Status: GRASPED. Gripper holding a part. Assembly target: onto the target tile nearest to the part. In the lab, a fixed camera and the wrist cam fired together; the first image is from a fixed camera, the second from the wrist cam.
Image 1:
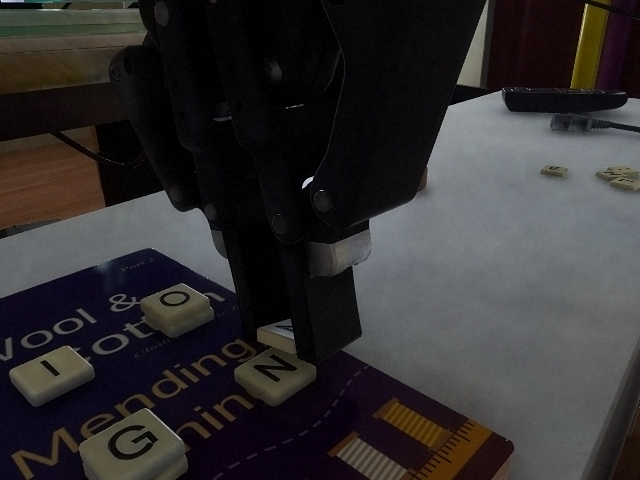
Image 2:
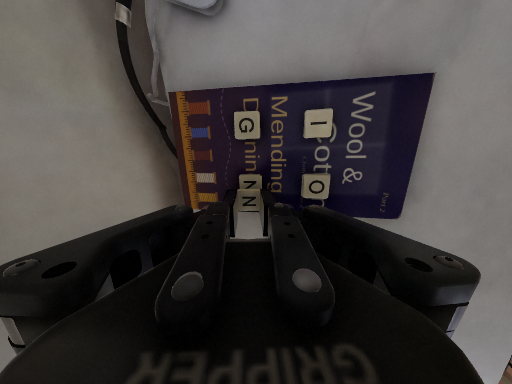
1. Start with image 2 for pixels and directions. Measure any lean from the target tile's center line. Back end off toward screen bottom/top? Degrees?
Toward screen bottom, 10°
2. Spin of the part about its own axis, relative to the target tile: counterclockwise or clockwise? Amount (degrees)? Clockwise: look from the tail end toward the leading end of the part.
3° clockwise
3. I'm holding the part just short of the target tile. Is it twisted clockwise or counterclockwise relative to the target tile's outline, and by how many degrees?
Clockwise, 3 degrees.
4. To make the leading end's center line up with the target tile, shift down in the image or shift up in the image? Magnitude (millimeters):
10 mm up
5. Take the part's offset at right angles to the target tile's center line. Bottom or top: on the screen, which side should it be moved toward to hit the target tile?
top
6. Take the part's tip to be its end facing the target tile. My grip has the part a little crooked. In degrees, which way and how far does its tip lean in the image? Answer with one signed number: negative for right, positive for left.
12°
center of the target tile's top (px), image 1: (275, 367)
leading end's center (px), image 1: (297, 340)
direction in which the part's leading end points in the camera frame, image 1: [0.03, 0.99, 0.14]
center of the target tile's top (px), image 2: (250, 186)
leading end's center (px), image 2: (249, 198)
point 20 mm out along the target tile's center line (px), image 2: (244, 192)
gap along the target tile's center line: 5 mm
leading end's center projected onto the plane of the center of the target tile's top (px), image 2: (250, 196)
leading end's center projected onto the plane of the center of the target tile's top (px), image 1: (297, 353)
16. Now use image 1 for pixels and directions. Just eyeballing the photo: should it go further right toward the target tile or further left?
It should go further left.
